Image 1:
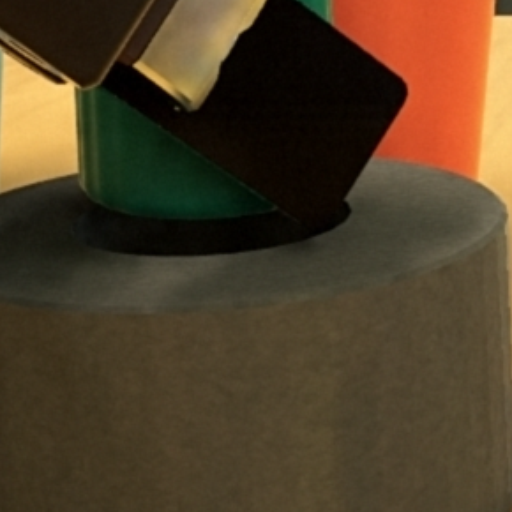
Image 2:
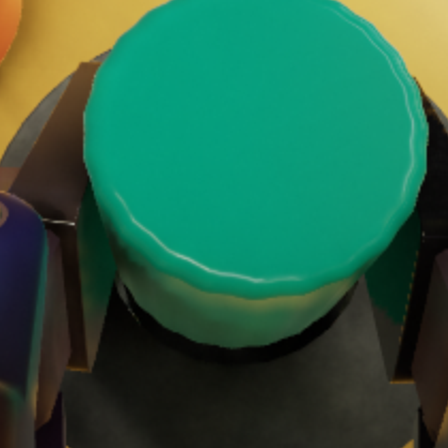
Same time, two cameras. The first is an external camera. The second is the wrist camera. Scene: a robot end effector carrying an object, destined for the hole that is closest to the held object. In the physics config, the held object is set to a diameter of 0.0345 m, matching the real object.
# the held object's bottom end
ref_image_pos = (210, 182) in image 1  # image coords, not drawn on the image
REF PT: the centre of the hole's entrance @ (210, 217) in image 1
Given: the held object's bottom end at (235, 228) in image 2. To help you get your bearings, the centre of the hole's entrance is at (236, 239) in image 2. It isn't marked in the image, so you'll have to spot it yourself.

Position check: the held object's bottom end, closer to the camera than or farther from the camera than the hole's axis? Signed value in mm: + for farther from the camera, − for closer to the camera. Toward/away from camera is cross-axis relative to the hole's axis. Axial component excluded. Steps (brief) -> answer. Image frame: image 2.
Image 2: lower end at (235, 228), hole at (236, 239)
Image 1: lower end at (210, 182), hole at (210, 217)
Let g be the gap along the axis, d the offset away from image 2's camera, and s the offset to the right in image 2
s ≈ -0.2 mm
In image 2 it looks 1.6 mm out along the axis: 0.26 g + 0.97 d = 1.6
In image 1 it looks 4.5 mm out along the axis: 0.97 g + 0.1 d - 0.23 s = 4.5
Solving: g = 4.5 mm, d = 0.4 mm
Final answer: 0.4
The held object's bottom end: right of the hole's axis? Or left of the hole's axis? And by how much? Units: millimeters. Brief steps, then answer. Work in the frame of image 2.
Lower end at (235, 228), hole at (236, 239)
Gap along the axis ≈ 4.5 mm
Pushed straight in, it lands at (235, 236)
Its miss has a component of 1.2 px left
Scale that way ≈ 6.95 px/mm
Offset = 1.2 / 6.95 = 0.2 mm
Final answer: 0.2 mm left
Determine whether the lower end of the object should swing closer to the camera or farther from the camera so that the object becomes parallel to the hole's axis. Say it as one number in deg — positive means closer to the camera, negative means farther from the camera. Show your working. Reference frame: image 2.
If it were straight, the object would be seen about 16° from end-on
It's seen about 16° from end-on
Its top leans 16 - 16 = 0°
Final answer: 0
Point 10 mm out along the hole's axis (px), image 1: (205, 143)
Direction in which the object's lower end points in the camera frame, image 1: [0.05, 0.98, 0.19]
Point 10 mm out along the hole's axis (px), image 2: (237, 220)
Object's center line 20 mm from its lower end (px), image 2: (246, 182)
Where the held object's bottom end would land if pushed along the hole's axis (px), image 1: (213, 216)
